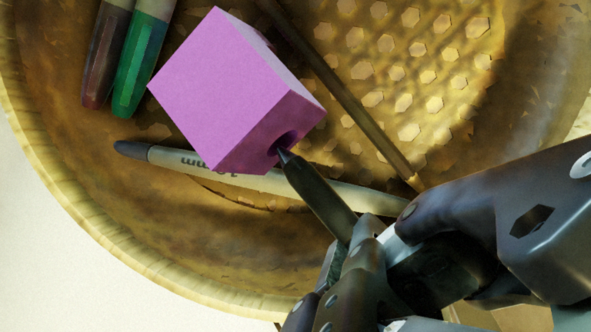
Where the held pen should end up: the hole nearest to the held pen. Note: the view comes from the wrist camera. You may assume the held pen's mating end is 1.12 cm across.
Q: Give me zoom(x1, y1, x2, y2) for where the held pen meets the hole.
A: zoom(240, 100, 370, 230)
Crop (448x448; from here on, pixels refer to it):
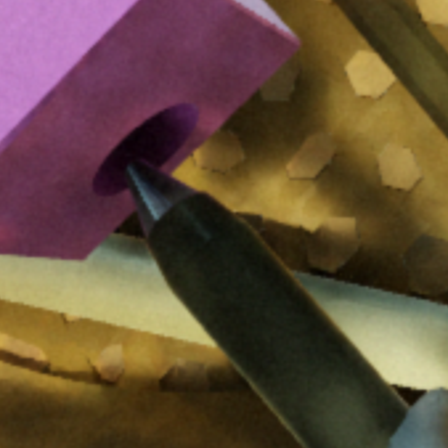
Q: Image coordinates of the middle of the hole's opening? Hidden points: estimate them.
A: (146, 150)
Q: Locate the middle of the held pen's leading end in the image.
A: (131, 165)
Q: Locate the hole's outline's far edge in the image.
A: (160, 167)
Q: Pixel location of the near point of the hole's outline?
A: (131, 131)
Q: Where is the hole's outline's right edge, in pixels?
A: (197, 106)
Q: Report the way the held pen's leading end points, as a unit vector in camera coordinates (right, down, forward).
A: [-0.62, -0.73, 0.29]
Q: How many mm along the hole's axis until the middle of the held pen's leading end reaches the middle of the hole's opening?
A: 0.3 mm
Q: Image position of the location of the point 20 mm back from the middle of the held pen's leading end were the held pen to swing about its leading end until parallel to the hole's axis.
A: (243, 299)
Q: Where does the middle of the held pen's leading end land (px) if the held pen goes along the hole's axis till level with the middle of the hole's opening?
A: (129, 163)
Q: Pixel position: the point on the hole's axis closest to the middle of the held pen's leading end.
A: (148, 152)
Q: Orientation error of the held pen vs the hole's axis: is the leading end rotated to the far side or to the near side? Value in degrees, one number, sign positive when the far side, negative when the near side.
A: 0
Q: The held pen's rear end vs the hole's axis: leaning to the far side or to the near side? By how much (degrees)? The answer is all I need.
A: 0°
